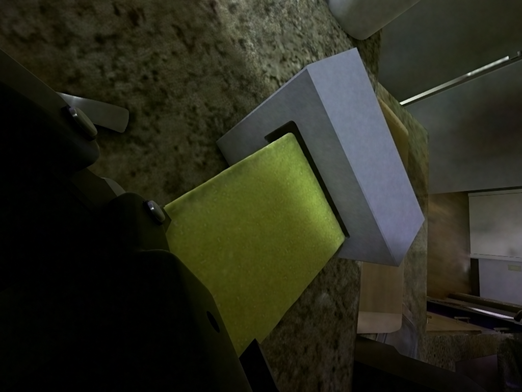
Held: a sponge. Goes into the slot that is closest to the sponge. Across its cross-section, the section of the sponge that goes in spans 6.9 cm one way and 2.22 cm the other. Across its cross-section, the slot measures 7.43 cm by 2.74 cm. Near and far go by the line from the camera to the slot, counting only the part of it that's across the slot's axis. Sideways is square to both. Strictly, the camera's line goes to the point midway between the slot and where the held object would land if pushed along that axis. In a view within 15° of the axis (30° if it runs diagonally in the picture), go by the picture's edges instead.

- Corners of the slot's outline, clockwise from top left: (263, 136), (293, 118), (352, 239), (316, 236)
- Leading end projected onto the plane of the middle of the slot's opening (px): (308, 189)
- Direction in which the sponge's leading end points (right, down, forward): [0.69, -0.52, 0.51]
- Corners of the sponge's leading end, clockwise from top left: (269, 143), (293, 130), (348, 237), (320, 236)
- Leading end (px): (308, 189)
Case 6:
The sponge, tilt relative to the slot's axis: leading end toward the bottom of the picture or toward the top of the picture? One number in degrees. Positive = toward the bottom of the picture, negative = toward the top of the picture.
0
